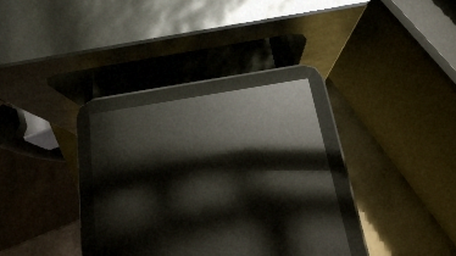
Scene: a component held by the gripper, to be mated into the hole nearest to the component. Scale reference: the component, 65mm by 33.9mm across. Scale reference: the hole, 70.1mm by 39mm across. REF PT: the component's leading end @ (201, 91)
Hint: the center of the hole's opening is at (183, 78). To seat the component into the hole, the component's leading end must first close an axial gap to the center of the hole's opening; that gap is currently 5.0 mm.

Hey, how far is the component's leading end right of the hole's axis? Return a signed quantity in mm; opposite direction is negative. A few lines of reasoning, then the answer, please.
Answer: Leading end at (201, 91), hole at (183, 78)
Gap along the axis ≈ 5.0 mm
Pushed straight in, it lands at (198, 74)
Its miss has a component of 15.3 px right
Scale that way ≈ 3.4 px/mm
Offset = 15.3 / 3.4 = 4.5 mm
Answer: 4.5
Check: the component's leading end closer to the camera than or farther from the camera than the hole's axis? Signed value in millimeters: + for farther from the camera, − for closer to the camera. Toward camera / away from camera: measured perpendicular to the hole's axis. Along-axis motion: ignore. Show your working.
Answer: Leading end at (201, 91), hole at (183, 78)
Gap along the axis ≈ 5.0 mm
Pushed straight in, it lands at (198, 74)
Its miss has a component of 0.9 px closer to the camera
Scale that way ≈ 1.11 px/mm
Offset = 0.9 / 1.11 = 0.8 mm
Answer: -0.8
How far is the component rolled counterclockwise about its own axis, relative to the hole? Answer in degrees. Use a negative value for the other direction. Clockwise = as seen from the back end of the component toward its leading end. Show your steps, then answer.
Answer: Across its leading end, its midline runs from (95, 108) to (306, 73)
Matched to the hole, that would run from (95, 109) to (307, 73)
So it's rolled about 1° clockwise
Answer: -1
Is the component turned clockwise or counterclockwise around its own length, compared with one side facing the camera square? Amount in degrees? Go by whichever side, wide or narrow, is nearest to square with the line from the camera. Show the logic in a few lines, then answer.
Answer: Across its leading end, its midline runs from (95, 108) to (306, 73)
Square to the camera, that would run from (93, 107) to (305, 75)
So it's rolled about 3° counterclockwise
Answer: 3 deg counterclockwise
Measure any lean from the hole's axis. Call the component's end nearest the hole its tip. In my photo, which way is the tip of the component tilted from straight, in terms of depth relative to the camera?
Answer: Toward the camera
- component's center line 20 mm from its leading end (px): (211, 162)
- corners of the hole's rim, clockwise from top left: (36, 77), (309, 30), (294, 78), (90, 112)
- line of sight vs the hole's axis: 71 deg
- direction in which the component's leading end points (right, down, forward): [-0.15, -0.93, 0.35]
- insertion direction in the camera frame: [-0.15, -0.90, 0.41]
